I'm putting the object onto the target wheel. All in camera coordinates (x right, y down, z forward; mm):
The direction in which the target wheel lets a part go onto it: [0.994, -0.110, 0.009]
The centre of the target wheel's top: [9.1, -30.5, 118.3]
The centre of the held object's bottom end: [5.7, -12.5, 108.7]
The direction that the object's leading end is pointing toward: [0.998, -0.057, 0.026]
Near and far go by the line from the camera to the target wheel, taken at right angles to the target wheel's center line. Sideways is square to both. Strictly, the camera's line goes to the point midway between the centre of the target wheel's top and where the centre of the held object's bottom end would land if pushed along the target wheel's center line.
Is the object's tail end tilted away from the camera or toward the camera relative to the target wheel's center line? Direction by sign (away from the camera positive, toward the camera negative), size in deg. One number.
0
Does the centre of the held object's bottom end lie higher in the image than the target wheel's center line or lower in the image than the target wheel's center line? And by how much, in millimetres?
Lower, 15.5 mm
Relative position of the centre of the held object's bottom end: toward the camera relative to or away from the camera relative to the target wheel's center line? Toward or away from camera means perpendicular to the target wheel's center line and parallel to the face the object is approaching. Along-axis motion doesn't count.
Toward
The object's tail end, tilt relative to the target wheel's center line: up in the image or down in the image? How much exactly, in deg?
Up, 3 deg
